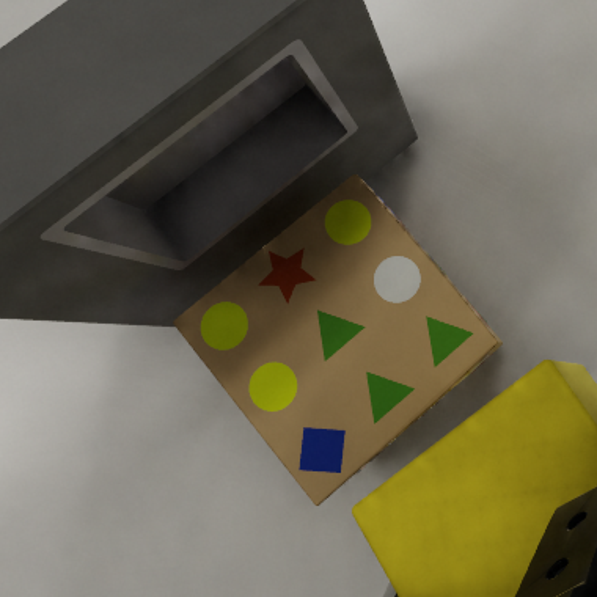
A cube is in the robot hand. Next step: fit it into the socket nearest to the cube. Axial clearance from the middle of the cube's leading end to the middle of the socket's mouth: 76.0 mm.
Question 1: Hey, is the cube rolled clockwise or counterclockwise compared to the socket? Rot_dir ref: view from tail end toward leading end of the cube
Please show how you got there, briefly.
Across its leading end, its midline runs from (394, 490) to (566, 359)
Matched to the socket, that would run from (389, 492) to (568, 360)
So it's rolled about 9° counterclockwise
Answer: Counterclockwise
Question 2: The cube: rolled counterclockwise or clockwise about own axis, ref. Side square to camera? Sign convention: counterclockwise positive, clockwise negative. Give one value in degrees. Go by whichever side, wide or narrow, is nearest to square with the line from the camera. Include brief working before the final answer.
Across its leading end, its midline runs from (394, 490) to (566, 359)
Square to the camera, that would run from (387, 492) to (568, 362)
So it's rolled about 14° counterclockwise
Answer: 14
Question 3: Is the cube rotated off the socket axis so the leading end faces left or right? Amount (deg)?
7° right
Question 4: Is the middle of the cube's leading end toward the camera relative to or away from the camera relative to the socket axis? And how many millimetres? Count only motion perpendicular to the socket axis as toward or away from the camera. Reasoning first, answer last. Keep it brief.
Leading end at (480, 425), socket at (231, 172)
Gap along the axis ≈ 76.0 mm
Pushed straight in, it lands at (273, 177)
Its miss has a component of 29.5 px away from the camera
Scale that way ≈ 1.69 px/mm
Offset = 29.5 / 1.69 = 17.5 mm
Answer: 17.5 mm away
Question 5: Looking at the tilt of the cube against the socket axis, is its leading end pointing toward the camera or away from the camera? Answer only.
Away
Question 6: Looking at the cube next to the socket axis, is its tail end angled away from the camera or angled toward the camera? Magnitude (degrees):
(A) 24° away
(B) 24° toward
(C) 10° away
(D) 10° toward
D
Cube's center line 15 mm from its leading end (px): (518, 483)
